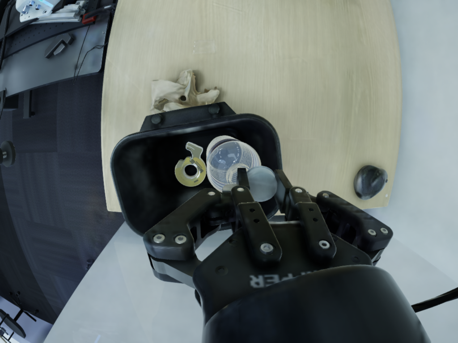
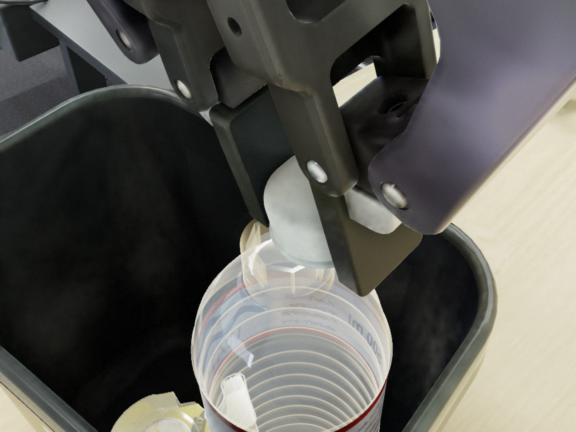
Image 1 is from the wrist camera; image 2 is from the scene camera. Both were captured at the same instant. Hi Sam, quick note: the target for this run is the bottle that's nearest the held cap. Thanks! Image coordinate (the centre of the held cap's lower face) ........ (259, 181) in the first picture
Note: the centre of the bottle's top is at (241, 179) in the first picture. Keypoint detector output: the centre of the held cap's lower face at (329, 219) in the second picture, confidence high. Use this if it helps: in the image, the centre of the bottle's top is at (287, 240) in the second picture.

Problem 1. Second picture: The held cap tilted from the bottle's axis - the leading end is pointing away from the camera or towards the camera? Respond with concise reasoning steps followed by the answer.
If it were straight, the held cap would be seen about 44° from end-on
It's seen about 42° from end-on
Its back end leans 44 - 42 = 2° towards the camera, so its leading end points away from the camera
=> Away
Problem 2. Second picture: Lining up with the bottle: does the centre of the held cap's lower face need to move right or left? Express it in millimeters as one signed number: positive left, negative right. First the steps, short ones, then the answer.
Leading end at (329, 219), bottle at (287, 240)
Gap along the axis ≈ 15.9 mm
Pushed straight on, it lands at (328, 262)
Its miss has a component of 40.9 px right
Scale that way ≈ 3.82 px/mm
Offset = 40.9 / 3.82 = 10.7 mm
=> +10.7
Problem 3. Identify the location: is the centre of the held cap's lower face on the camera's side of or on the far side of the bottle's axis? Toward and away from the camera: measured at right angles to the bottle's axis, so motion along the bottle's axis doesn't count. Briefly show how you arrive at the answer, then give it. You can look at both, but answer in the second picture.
The second picture: leading end at (329, 219), bottle at (287, 240)
The first picture: leading end at (259, 181), bottle at (241, 179)
Let g be the gap along the axis, d the offset away from the second picture's camera, and s the offset to the right in the second picture
s ≈ 10.7 mm
In the second picture it looks 4.6 mm out along the axis: 0.67 g + 0.74 d - 0.03 s = 4.6
In the first picture it looks 9.7 mm out along the axis: 0.31 g - 0.92 d - 0.22 s = 9.7
Solving: g = 15.9 mm, d = -7.7 mm
=> Camera's side
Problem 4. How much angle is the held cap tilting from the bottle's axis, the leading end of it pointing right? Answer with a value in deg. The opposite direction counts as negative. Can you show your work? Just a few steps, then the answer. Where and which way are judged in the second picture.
Leading end at (329, 219)
10 mm back along its center line: (321, 191)
If it were straight, that would be at (330, 189)
The difference has a component of 8.7 px left
At about 4.39 px/mm, that's 8.7 / 4.39 = 2.0 mm
Its back end leans asin(2.0 / 10) = 12° that way, so its leading end points right
=> +12
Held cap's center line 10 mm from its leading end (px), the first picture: (261, 186)
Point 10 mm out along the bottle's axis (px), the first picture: (243, 182)
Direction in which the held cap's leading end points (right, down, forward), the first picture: [0.00, -0.39, 0.92]
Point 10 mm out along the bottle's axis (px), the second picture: (286, 214)
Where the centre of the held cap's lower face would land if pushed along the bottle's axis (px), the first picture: (255, 176)
